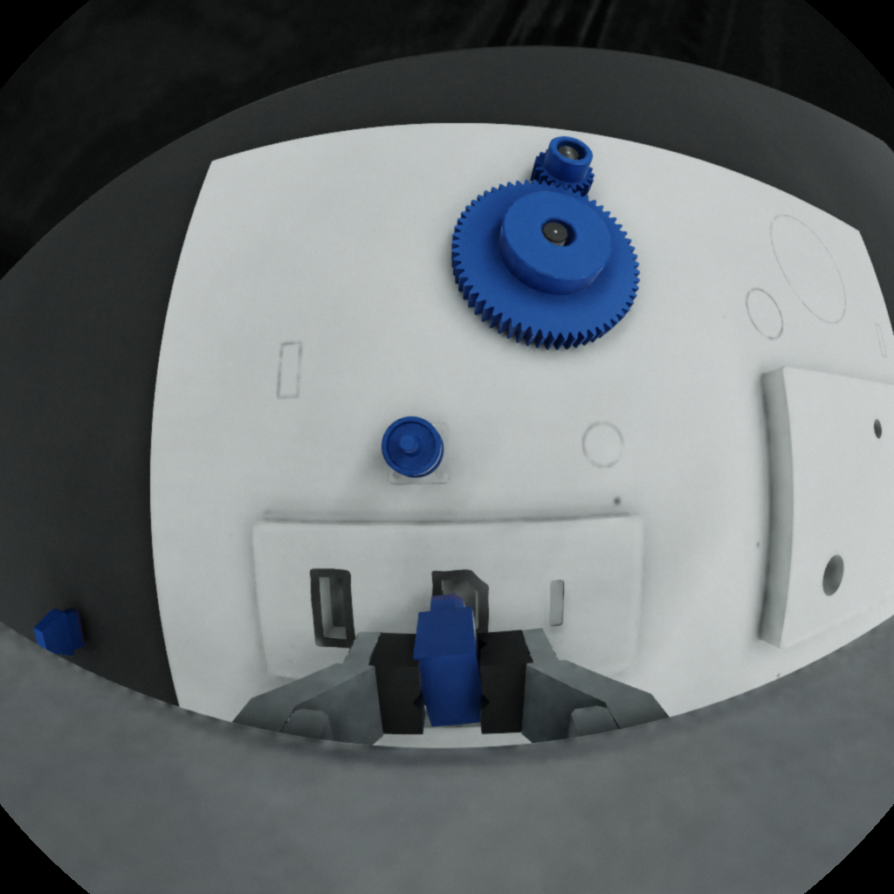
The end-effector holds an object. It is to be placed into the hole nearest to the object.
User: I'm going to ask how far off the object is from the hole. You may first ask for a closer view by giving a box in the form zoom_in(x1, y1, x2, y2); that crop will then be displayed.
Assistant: zoom_in(360, 570, 530, 740)
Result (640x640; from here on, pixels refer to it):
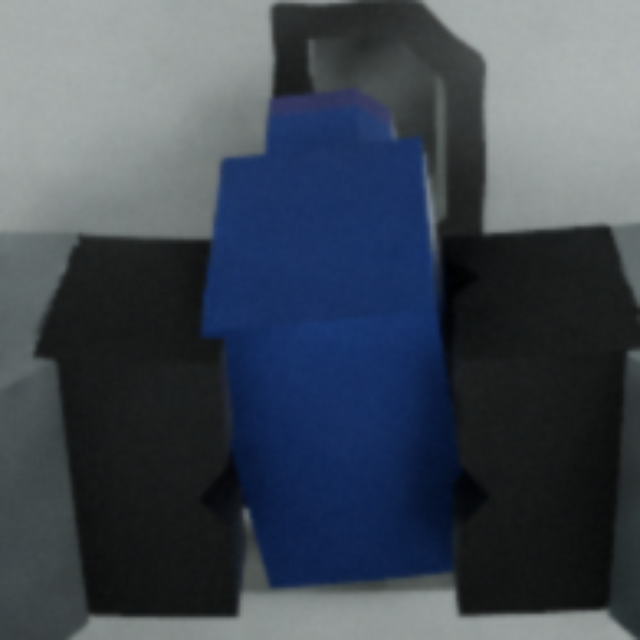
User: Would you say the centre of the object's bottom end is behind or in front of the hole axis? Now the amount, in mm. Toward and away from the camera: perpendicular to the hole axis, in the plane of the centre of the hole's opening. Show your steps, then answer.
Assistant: Leading end at (345, 192), hole at (378, 154)
Gap along the axis ≈ 8.6 mm
Pushed straight in, it lands at (345, 152)
Its miss has a component of 2.9 px toward the viewer
Scale that way ≈ 12.39 px/mm
Offset = 2.9 / 12.39 = 0.2 mm
Answer: in front, 0.2 mm
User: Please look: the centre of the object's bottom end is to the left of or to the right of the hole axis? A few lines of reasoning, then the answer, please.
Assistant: Leading end at (345, 192), hole at (378, 154)
Gap along the axis ≈ 8.6 mm
Pushed straight in, it lands at (345, 152)
Its miss has a component of 33.1 px to the left
Scale that way ≈ 13.48 px/mm
Offset = 33.1 / 13.48 = 2.5 mm
Answer: left
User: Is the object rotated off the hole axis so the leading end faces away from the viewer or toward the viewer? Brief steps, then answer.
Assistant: If it were straight, the object would be seen about 20° from end-on
It's seen about 35° from end-on
Its rear end leans 35 - 20 = 15° away from the viewer, so its leading end points toward the viewer
Answer: toward
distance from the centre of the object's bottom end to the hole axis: 2.5 mm
